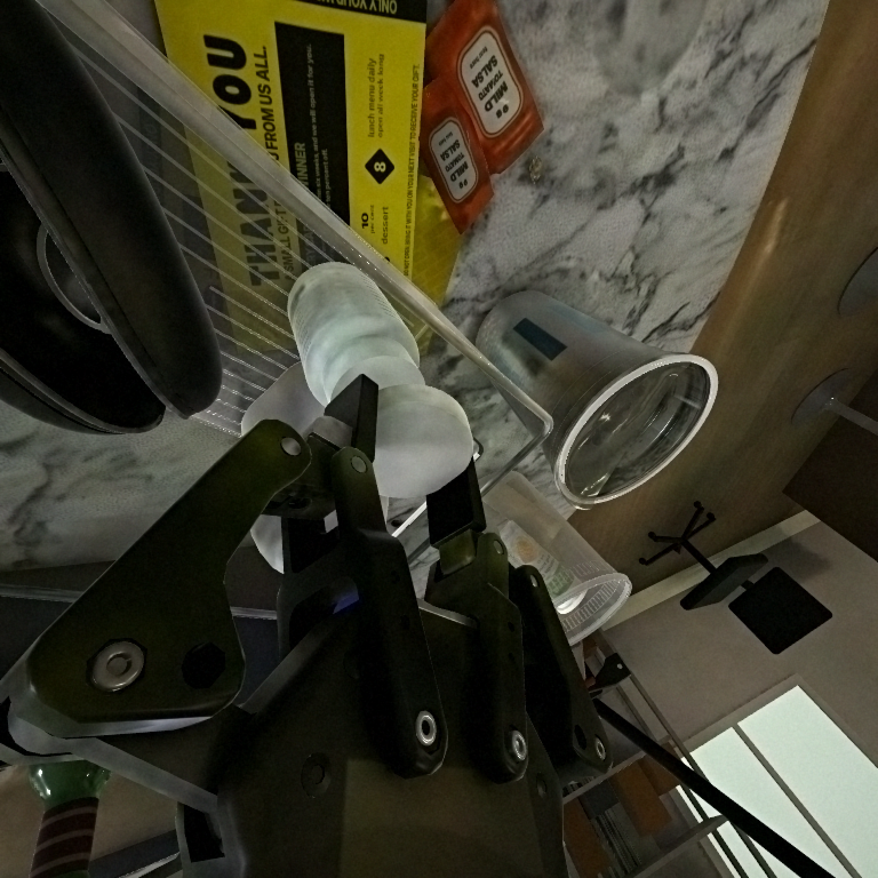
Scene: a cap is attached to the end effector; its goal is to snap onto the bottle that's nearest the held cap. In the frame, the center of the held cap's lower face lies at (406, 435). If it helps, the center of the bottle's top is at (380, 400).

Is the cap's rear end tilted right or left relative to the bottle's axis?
left
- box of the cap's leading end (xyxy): [342, 383, 468, 478]
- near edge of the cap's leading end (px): (382, 387)
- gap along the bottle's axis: 26 mm
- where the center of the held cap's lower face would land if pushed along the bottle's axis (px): (386, 397)
